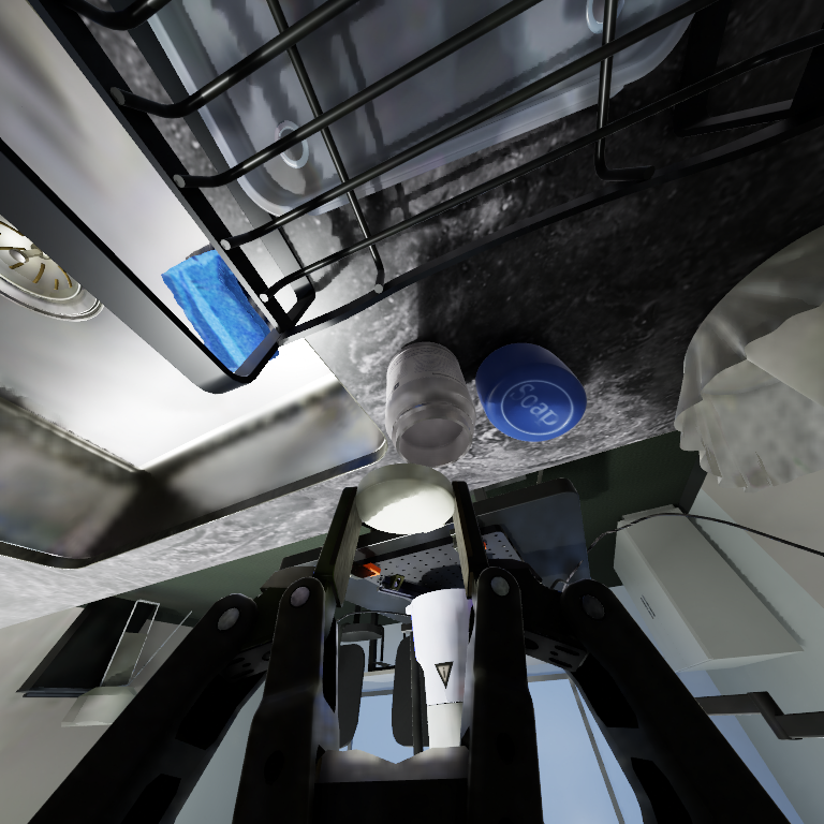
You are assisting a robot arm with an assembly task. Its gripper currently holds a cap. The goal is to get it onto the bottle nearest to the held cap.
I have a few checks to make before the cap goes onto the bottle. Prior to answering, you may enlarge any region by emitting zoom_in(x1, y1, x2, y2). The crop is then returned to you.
zoom_in(340, 280, 570, 510)
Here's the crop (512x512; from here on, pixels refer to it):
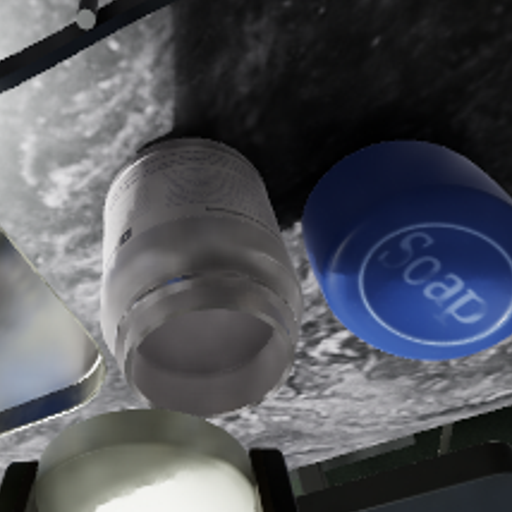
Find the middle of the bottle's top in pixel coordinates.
x=209, y=367
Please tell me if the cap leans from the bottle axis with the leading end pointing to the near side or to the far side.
far side
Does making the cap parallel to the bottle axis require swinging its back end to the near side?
no
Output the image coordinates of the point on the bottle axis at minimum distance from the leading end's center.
x=221, y=445
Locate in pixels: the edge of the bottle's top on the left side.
x=124, y=374
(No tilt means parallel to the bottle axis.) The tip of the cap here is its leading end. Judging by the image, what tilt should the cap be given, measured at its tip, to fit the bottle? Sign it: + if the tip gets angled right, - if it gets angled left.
-2°
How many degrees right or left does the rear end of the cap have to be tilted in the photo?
2° right.
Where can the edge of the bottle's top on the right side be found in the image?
x=295, y=360
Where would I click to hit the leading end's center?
x=145, y=477
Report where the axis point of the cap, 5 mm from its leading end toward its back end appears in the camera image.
x=144, y=500
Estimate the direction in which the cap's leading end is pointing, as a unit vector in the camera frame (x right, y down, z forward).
[-0.01, -0.62, 0.78]
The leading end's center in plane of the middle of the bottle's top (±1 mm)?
no
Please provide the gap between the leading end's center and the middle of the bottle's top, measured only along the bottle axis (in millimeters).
20 mm
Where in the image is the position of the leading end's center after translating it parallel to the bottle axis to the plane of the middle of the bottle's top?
x=143, y=399
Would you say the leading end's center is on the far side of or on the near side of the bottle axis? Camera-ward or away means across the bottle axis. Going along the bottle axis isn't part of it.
far side
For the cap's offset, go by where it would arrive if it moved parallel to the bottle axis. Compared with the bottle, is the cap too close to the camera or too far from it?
Too far
